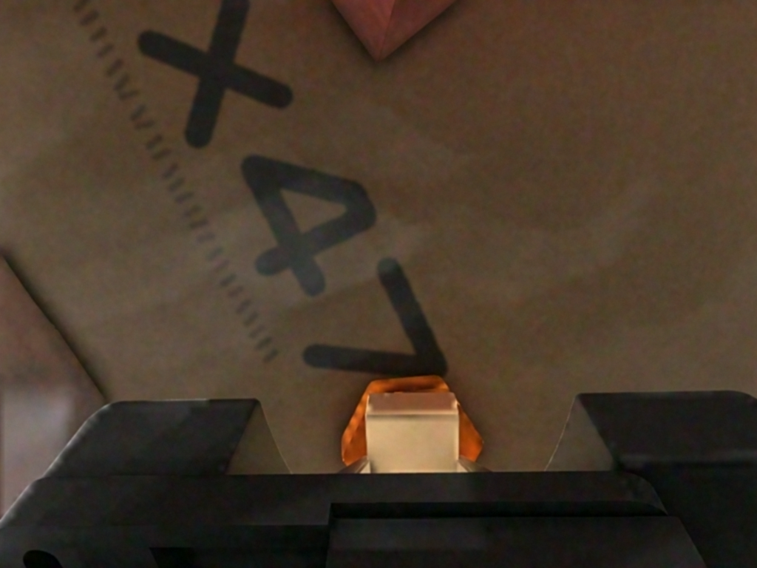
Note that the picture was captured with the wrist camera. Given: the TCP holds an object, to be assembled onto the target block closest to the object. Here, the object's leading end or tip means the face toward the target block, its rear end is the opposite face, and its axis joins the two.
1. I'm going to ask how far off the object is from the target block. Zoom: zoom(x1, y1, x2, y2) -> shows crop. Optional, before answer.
zoom(300, 308, 560, 568)
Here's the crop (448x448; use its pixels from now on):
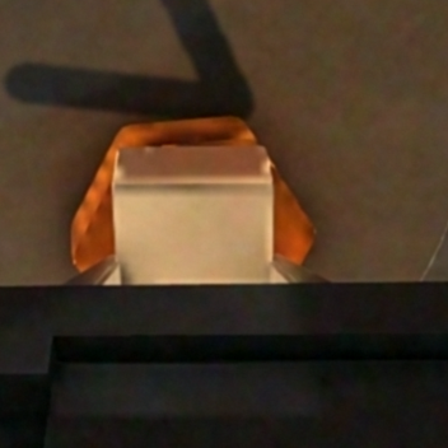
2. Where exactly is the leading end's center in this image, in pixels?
(194, 275)
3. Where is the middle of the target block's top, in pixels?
(196, 247)
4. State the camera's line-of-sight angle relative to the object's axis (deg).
35°
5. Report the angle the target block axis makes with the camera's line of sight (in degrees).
29°
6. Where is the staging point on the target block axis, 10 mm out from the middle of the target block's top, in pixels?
(204, 271)
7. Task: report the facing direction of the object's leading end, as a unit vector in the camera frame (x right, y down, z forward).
[0.05, -0.23, 0.97]
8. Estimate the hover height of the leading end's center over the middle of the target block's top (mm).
11.2 mm
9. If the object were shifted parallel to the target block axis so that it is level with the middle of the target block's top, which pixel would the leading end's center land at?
(185, 248)
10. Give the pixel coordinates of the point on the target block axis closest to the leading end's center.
(205, 274)
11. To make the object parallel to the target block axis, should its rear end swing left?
no
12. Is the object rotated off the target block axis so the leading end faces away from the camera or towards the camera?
towards
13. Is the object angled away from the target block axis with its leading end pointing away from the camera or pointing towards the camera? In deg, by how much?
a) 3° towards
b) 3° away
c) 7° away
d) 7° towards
a
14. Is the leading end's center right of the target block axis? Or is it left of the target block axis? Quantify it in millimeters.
left, 2.2 mm
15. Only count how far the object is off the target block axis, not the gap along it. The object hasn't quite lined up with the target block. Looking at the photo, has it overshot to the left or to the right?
It has overshot to the left.
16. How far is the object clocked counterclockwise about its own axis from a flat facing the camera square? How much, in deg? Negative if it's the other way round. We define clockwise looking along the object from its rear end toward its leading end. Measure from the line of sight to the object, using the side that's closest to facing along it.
-1
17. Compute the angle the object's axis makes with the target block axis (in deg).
10°
